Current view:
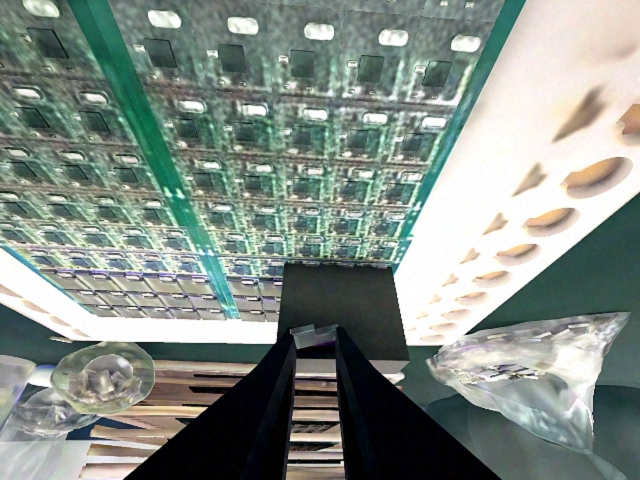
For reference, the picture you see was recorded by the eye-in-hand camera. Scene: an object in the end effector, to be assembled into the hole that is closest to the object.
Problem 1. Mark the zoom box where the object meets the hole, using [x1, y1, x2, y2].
[270, 280, 370, 380]
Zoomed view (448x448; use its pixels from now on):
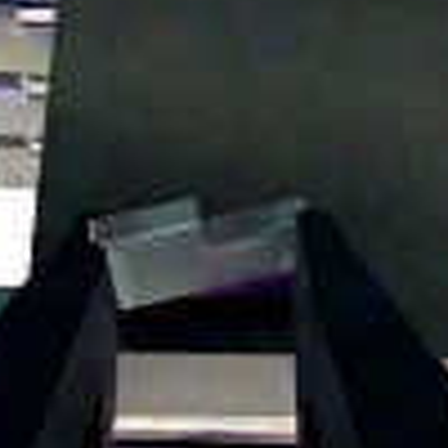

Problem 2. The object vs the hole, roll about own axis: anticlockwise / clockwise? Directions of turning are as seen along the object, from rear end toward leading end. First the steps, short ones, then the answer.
Across its leading end, its midline runs from (110, 300) to (299, 256)
Matched to the hole, that would run from (109, 277) to (302, 278)
So it's rolled about 13° anticlockwise
Final answer: anticlockwise

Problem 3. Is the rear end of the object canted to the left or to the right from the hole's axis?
left

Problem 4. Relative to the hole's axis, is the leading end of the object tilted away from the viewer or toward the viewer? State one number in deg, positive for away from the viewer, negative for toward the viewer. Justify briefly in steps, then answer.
Leading end at (205, 278)
20 mm back along its center line: (202, 210)
If it were straight, that would be at (216, 196)
The difference has a component of 16.1 px toward the viewer
At about 11.8 px/mm, that's 16.1 / 11.8 = 1.4 mm
Its rear end leans asin(1.4 / 20) = 4° that way, so its leading end points away from the viewer
Final answer: 4

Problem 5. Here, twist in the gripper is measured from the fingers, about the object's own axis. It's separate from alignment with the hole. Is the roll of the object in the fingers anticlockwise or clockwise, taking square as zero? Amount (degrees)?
12° anticlockwise

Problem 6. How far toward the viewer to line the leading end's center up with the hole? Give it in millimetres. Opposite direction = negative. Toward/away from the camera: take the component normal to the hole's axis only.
-2.8

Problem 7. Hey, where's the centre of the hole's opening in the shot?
(220, 291)

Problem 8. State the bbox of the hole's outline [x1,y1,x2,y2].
[109, 257, 330, 326]

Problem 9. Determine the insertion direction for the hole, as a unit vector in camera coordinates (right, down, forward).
[-0.06, 0.63, 0.78]

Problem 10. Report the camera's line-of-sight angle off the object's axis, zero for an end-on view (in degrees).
15

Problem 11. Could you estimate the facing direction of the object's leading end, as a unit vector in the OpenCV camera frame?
[0.00, 0.58, 0.81]

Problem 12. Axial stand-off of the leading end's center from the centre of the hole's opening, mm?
11.4 mm

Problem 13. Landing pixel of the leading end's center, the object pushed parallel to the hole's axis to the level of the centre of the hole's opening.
(201, 316)

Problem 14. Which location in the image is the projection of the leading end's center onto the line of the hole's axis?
(227, 252)
